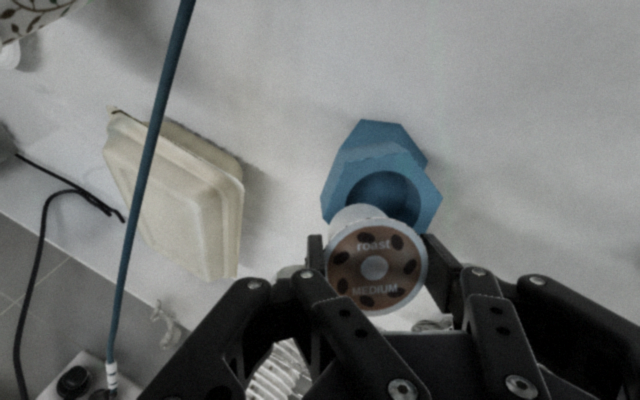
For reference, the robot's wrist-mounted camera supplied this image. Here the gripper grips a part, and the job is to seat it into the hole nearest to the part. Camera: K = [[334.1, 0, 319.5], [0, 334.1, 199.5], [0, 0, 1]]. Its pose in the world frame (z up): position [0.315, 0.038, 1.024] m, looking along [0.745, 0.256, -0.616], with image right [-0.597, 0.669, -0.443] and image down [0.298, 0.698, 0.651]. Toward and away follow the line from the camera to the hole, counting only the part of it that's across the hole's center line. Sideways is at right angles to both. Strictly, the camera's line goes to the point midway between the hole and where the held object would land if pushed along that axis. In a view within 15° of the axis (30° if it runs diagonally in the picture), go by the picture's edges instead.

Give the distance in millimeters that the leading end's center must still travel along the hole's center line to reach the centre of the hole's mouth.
2.6 mm
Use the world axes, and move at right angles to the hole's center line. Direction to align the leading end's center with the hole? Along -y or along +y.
-y
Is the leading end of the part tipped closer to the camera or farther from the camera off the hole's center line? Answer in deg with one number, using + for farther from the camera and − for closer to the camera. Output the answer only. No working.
0.4
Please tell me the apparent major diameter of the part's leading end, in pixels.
63 px
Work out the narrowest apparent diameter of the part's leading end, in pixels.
57 px
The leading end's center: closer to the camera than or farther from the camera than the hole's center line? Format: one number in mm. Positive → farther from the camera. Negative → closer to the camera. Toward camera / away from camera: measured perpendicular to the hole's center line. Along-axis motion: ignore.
6.0
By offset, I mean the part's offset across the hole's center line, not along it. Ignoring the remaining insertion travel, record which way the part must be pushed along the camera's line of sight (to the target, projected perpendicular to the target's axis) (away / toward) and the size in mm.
Toward, 6.0 mm
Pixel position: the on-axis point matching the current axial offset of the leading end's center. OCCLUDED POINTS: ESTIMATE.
(384, 209)
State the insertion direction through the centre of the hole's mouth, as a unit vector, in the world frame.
[0.64, 0.00, -0.77]
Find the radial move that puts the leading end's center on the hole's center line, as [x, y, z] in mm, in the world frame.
[-15.2, -1.0, -12.7]
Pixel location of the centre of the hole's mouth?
(383, 208)
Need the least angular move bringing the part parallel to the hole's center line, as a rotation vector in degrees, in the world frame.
[0, 1, 0]
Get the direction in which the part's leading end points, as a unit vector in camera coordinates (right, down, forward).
[-0.05, -0.30, 0.95]
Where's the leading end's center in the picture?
(358, 232)
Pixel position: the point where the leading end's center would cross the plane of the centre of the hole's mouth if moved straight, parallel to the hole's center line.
(358, 230)
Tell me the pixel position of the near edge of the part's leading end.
(345, 206)
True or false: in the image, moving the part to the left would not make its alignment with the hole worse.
False
